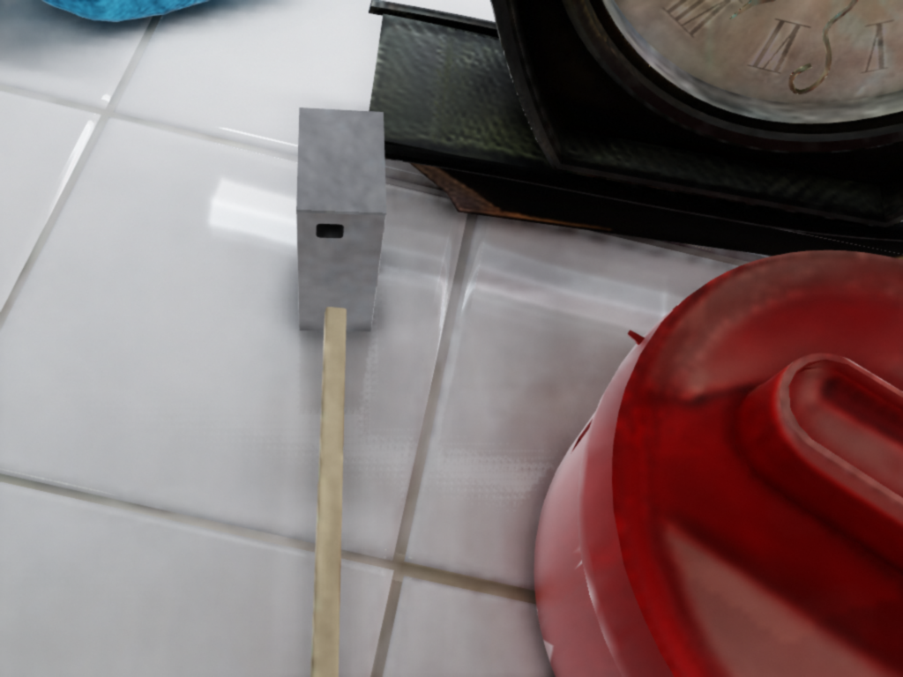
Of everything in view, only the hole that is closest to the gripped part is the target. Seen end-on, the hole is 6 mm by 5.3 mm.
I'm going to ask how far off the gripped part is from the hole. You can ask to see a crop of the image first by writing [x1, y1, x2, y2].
[140, 210, 460, 530]
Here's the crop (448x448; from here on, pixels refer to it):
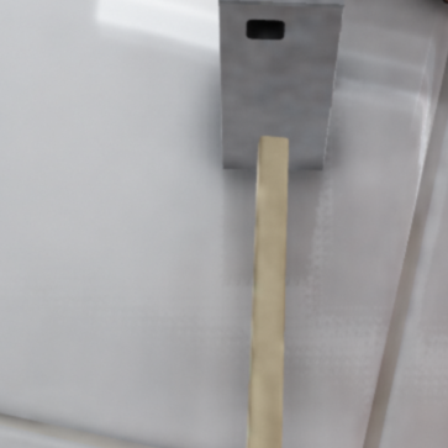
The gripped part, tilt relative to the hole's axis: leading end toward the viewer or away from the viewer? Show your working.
Leading end at (273, 143)
30 mm back along its center line: (267, 324)
If it were straight, that would be at (272, 327)
The difference has a component of 2.2 px toward the viewer
At about 2.57 px/mm, that's 2.2 / 2.57 = 0.9 mm
Its back end leans asin(0.9 / 30) = 2° that way, so its leading end points away from the viewer
Final answer: Away
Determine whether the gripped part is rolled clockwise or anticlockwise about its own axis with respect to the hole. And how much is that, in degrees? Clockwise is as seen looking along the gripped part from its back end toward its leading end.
Clockwise, 5°
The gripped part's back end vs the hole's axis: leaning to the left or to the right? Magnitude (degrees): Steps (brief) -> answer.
Leading end at (273, 143)
30 mm back along its center line: (267, 324)
If it were straight, that would be at (272, 327)
The difference has a component of 5.0 px to the left
At about 7.14 px/mm, that's 5.0 / 7.14 = 0.7 mm
Its back end leans asin(0.7 / 30) = 1° that way, so its leading end points to the right
Final answer: Left, 1°
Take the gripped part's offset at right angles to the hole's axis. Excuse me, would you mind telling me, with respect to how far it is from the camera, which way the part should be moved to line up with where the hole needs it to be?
Nearer the camera
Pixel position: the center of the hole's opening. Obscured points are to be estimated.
(265, 29)
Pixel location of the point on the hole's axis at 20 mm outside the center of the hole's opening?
(264, 140)
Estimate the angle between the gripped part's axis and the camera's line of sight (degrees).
59°
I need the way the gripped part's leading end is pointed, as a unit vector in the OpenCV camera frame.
[-0.04, -0.87, 0.49]
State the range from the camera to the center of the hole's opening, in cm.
19.3 cm
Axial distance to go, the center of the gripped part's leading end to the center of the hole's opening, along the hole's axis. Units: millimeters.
17.9 mm
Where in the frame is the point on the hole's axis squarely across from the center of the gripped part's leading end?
(264, 128)
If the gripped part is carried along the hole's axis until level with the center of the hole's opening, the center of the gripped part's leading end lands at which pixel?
(273, 45)
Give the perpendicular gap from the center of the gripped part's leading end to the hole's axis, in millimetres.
4.6 mm
